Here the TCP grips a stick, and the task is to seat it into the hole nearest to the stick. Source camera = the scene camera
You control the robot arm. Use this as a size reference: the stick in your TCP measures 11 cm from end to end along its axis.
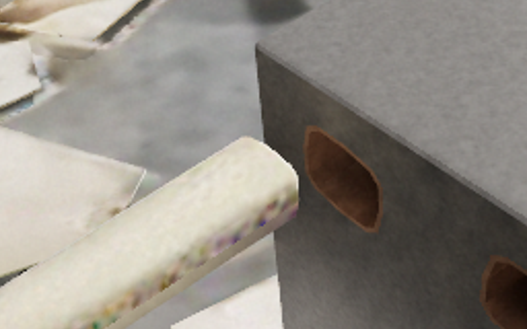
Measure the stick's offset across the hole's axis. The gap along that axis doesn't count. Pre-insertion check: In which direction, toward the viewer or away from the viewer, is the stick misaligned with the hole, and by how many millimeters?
Toward the viewer, 4.3 mm
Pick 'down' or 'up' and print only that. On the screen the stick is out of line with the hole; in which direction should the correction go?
down
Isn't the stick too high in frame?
Yes
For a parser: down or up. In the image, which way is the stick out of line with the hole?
up
